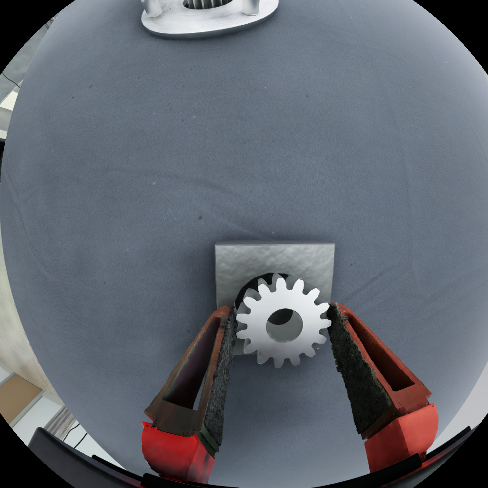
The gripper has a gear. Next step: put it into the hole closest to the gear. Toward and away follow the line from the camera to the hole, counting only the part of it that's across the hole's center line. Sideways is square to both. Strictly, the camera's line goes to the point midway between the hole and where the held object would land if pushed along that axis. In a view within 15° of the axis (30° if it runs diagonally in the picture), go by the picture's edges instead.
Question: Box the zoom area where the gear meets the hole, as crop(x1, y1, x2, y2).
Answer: crop(190, 240, 330, 380)
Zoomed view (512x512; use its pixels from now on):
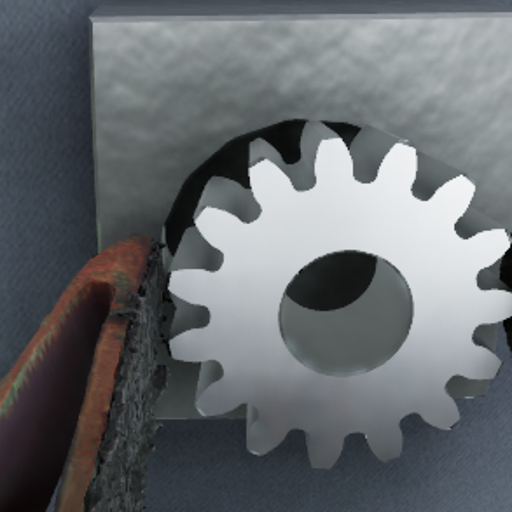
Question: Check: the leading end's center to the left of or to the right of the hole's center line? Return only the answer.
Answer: right
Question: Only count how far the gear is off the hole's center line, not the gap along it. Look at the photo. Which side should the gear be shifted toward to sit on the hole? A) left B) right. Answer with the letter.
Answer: A
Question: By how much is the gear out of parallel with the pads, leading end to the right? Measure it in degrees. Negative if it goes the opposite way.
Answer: 0
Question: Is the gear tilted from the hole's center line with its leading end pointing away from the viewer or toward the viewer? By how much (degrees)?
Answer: away, 12°
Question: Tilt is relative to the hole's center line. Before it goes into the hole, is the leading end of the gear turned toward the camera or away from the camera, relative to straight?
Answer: away
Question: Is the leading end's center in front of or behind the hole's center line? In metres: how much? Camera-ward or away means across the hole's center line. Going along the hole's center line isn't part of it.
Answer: in front, 0.0002 m
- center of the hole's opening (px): (302, 253)
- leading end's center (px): (325, 262)
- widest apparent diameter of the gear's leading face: 283 px
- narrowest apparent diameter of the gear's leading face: 267 px
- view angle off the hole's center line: 27°
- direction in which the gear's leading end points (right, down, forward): [0.07, 0.08, 0.99]
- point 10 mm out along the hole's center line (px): (312, 283)
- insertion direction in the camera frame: [-0.02, -0.12, 0.99]
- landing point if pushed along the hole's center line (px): (319, 246)
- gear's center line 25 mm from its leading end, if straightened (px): (362, 351)
